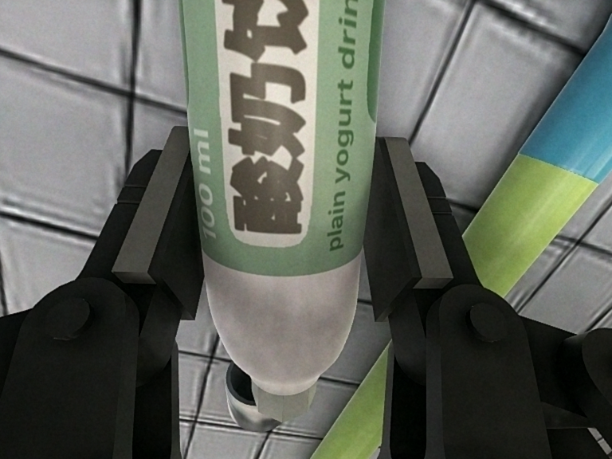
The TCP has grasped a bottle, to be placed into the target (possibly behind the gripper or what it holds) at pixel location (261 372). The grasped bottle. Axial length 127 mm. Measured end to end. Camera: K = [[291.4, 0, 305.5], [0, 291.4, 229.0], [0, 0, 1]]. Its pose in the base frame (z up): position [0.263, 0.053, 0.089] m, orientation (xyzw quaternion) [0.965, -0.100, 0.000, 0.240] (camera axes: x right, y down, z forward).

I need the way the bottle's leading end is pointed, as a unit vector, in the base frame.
[-0.24, -0.97, 0.08]
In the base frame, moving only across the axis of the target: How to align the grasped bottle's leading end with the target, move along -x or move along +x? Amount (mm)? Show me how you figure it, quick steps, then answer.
Move right ≈ -7.3 mm, along [0.97, -0.22, -0.09]
Move farther from the camera ≈ 11.8 mm, along [-0.09, 0.01, -1.00]
x: -7.3 × 0.97 + 11.8 × -0.09 = -8.1 mm
Answer: -x, 8.1 mm
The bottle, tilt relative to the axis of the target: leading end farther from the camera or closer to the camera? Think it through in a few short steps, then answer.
If it were straight, the bottle would be seen about 34° from end-on
It's seen about 38° from end-on
Its back end leans 38 - 34 = 4° farther from the camera, so its leading end points closer to the camera
Answer: closer
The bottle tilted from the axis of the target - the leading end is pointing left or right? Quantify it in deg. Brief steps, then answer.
Leading end at [283, 390]
50 mm back along its center line: [286, 248]
If it were straight, that would be at [283, 256]
The difference has a component of 4.0 px right
At about 4.12 px/mm, that's 4.0 / 4.12 = 1.0 mm
Its back end leans asin(1.0 / 50) = 1° that way, so its leading end points left
Answer: left, 1 degree
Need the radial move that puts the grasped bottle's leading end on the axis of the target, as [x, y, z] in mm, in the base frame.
[-8.1, 1.7, -11.1]
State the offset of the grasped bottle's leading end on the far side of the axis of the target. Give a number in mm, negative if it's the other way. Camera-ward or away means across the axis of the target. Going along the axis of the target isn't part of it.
-11.8
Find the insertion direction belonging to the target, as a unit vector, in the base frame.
[-0.22, -0.97, 0.01]
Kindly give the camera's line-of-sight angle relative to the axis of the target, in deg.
37 degrees
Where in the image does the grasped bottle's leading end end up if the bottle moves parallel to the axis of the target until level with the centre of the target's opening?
[284, 402]
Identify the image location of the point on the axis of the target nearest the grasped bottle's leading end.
[260, 361]
